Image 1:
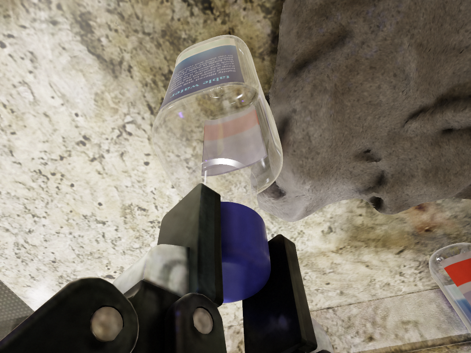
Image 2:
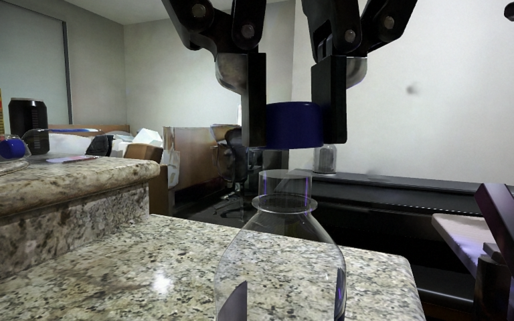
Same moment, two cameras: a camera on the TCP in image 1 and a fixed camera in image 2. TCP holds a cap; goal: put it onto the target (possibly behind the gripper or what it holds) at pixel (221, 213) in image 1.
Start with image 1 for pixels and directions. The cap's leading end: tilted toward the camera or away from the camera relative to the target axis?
Toward
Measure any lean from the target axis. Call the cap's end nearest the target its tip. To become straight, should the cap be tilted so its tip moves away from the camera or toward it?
It should be tilted so its tip moves away from the camera.
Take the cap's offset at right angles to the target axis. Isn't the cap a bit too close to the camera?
Yes
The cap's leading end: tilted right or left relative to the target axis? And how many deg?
Left, 0.1°
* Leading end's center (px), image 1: (221, 232)
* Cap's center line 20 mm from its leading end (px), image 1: (222, 282)
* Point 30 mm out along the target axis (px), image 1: (222, 276)
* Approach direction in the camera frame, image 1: [-0.05, -0.57, 0.82]
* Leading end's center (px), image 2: (289, 147)
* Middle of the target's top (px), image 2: (285, 173)
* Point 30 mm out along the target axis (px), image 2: (287, 110)
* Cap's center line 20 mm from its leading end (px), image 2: (288, 104)
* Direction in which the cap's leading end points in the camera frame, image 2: [0.04, 1.00, 0.08]
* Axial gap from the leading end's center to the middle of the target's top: 12.6 mm
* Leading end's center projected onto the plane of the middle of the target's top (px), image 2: (288, 173)
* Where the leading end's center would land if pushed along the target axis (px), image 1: (221, 209)
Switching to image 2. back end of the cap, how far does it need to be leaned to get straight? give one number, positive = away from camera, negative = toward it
-2.2°
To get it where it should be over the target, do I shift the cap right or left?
left
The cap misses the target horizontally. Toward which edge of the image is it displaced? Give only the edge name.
right
